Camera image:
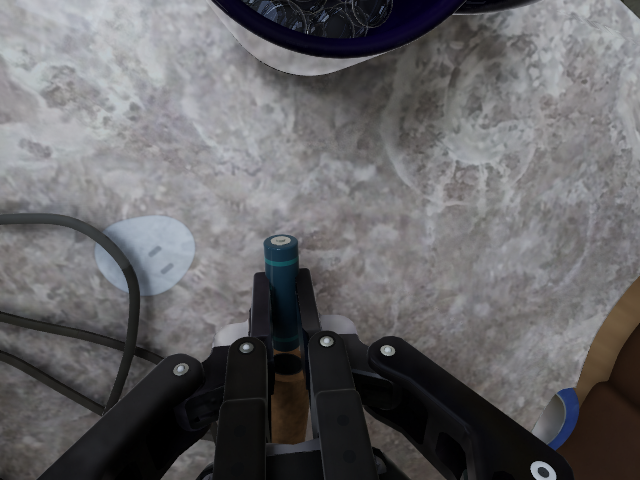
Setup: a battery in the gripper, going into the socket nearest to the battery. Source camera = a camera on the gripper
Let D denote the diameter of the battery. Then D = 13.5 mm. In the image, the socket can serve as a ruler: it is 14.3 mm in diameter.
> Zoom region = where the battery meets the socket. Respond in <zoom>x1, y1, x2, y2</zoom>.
<zoom>180, 220, 390, 430</zoom>
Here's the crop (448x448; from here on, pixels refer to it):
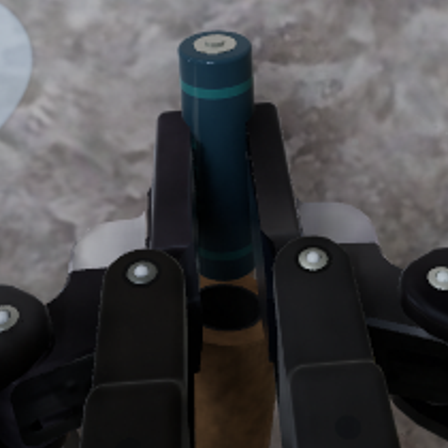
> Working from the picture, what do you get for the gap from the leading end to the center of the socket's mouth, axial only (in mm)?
7.9
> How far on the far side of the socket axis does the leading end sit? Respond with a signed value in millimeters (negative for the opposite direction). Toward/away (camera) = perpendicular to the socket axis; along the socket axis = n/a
4.0
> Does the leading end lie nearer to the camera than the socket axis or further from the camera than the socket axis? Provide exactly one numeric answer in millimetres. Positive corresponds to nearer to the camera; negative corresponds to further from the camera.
-4.0
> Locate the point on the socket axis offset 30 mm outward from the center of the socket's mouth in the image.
[238, 174]
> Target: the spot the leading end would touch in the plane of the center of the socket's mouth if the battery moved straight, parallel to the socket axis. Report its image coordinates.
[223, 294]
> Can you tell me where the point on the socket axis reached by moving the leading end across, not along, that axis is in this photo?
[228, 273]
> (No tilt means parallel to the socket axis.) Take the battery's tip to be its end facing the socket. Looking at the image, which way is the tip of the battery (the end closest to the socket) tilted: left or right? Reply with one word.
right
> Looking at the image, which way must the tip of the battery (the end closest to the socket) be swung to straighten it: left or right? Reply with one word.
left
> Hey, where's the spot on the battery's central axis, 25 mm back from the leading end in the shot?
[220, 158]
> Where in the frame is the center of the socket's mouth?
[225, 306]
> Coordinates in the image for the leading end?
[226, 261]
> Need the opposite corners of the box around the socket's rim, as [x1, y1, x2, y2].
[190, 286, 260, 328]
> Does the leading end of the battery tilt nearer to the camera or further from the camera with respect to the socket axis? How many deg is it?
7 degrees further
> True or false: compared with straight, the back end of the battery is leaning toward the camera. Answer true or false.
true
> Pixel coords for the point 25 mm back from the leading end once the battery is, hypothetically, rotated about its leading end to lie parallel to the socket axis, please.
[236, 151]
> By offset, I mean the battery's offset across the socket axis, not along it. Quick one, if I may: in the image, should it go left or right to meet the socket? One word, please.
right
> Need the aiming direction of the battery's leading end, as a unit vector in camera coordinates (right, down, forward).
[0.01, 0.90, 0.43]
